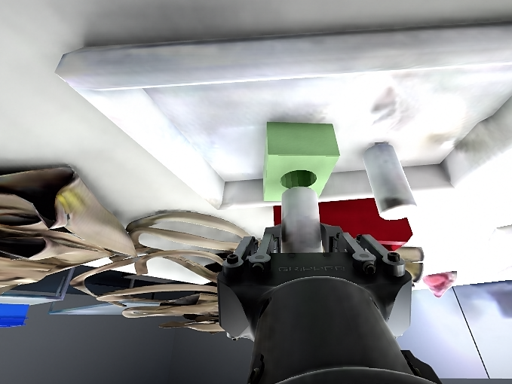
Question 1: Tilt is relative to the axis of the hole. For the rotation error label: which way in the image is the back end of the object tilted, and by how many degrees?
Left, 3°

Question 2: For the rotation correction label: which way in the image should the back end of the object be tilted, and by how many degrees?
Right, 3°
